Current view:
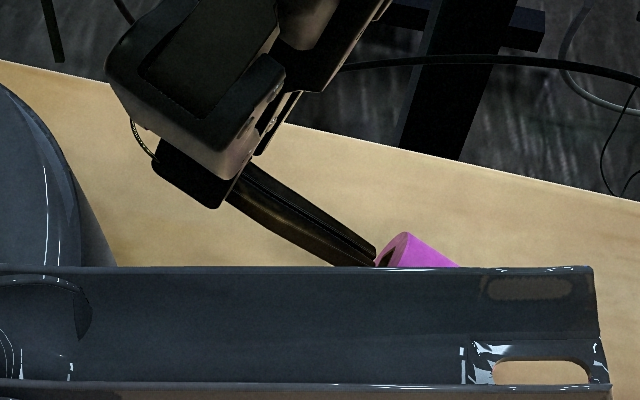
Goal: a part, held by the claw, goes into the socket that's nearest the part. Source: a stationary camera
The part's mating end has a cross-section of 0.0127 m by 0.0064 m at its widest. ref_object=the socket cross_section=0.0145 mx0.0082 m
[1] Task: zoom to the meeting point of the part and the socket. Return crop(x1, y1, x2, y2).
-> crop(220, 170, 440, 390)
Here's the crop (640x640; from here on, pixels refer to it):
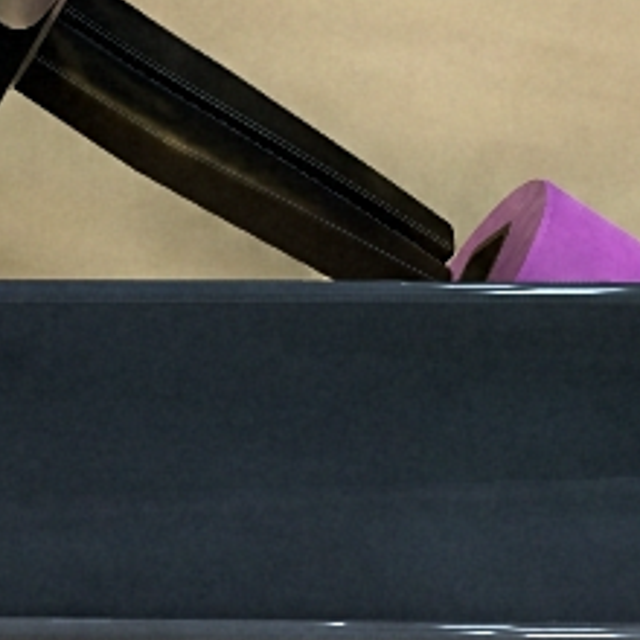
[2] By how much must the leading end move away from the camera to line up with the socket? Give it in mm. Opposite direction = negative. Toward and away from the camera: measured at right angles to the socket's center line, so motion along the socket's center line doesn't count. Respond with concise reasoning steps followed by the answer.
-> Leading end at (441, 284), socket at (462, 300)
Gap along the axis ≈ 2.1 mm
Pushed straight in, it lands at (459, 295)
Its miss has a component of 5.5 px farther from the camera
Scale that way ≈ 2.35 px/mm
Offset = 5.5 / 2.35 = 2.3 mm
=> -2.3
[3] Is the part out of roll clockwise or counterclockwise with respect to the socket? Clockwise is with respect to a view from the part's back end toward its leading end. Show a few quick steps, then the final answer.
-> Across its leading end, its midline runs from (424, 302) to (459, 265)
Matched to the socket, that would run from (427, 294) to (456, 273)
So it's rolled about 19° counterclockwise
=> counterclockwise
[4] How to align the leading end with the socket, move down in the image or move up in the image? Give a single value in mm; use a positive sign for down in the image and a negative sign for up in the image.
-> 0.3
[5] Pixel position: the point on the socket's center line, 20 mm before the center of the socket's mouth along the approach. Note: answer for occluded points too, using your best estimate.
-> (291, 189)
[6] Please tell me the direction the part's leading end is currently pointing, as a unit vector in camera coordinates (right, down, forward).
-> [0.82, 0.55, 0.16]
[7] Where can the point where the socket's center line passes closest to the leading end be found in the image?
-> (444, 289)
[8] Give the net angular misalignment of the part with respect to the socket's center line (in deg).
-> 1 degree
